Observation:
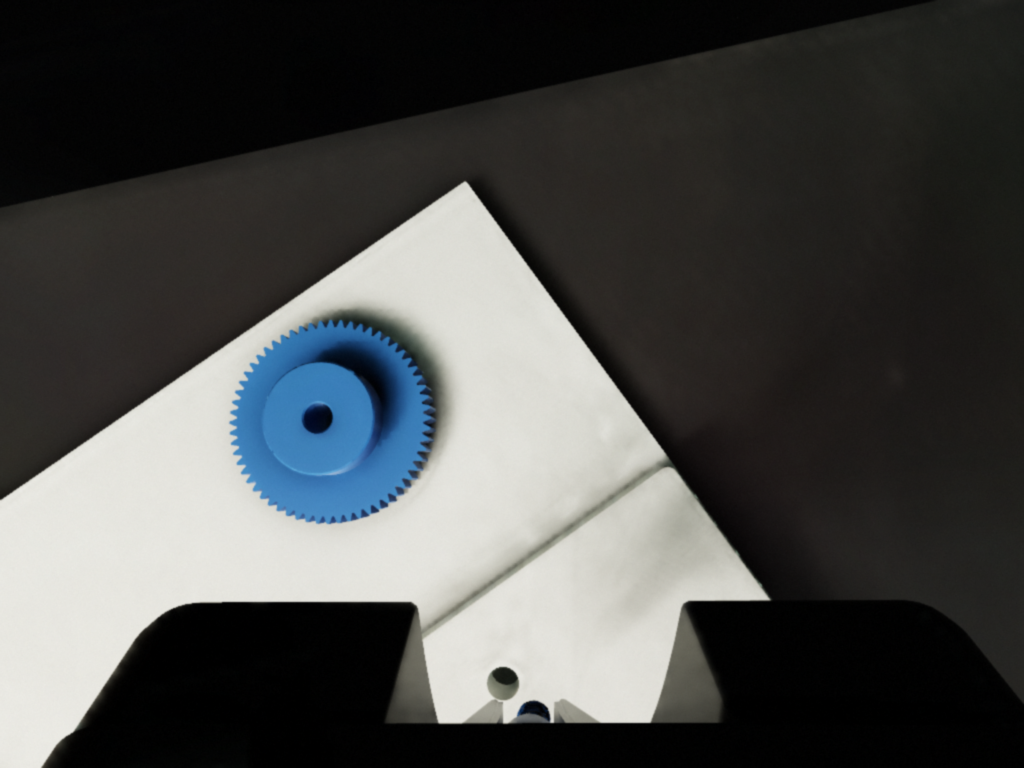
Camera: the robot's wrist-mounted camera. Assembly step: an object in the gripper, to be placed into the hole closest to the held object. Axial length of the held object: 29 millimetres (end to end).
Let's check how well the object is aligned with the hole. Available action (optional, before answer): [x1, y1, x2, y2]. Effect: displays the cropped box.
[430, 570, 610, 750]
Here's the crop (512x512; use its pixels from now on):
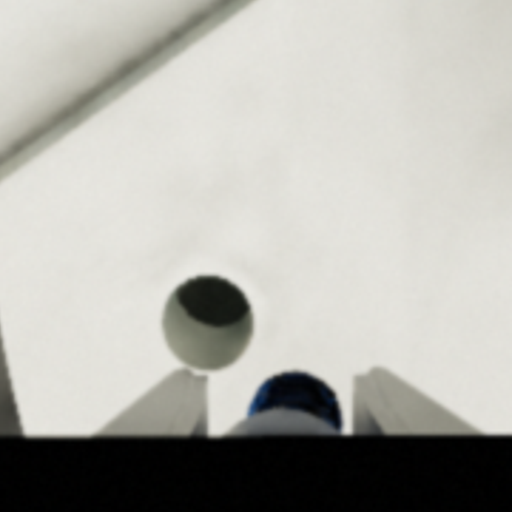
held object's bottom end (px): (295, 420)
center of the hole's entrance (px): (208, 322)
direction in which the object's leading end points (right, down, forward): [0.07, 0.19, 0.98]
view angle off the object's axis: 15.0 degrees
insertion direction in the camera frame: [0.05, 0.13, 0.99]
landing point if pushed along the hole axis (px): (300, 325)
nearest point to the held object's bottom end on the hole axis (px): (188, 417)

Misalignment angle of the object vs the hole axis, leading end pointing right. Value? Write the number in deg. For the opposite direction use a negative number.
+1.6
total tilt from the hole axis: 3.7 degrees
